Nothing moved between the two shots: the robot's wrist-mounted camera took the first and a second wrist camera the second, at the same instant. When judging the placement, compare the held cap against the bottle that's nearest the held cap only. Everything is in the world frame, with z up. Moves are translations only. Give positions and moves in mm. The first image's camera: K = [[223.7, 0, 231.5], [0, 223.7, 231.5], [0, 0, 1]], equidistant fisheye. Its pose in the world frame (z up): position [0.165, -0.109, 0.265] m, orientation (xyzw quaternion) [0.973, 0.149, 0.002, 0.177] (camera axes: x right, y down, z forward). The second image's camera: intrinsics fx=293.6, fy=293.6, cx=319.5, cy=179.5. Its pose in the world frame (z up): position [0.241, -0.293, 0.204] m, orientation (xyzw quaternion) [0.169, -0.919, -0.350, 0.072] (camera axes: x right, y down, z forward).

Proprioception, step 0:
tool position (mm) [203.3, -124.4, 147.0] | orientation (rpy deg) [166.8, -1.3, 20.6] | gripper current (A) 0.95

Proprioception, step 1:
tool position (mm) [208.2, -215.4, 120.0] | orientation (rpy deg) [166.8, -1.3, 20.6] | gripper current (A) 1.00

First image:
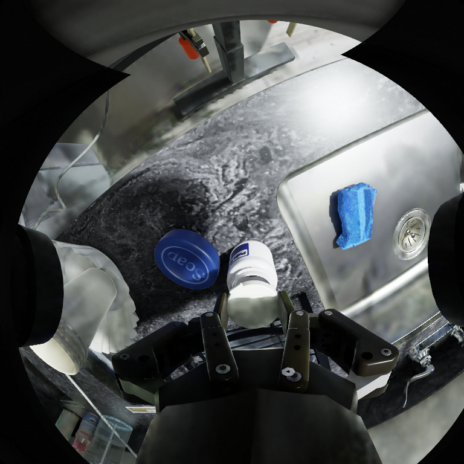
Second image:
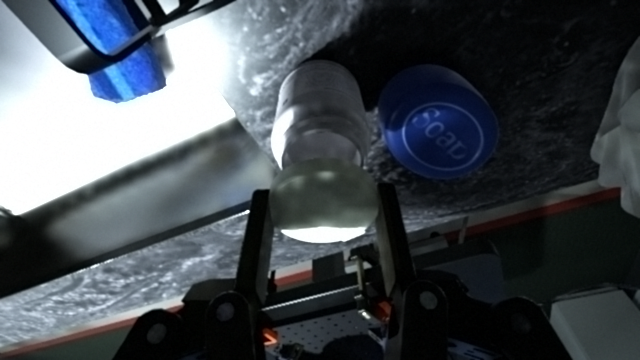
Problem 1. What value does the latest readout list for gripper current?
1.00 A
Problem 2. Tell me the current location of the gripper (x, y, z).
[208.2, -215.4, 120.0]
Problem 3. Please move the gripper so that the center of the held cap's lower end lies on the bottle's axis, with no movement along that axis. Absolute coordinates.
[208.6, -217.0, 120.0]
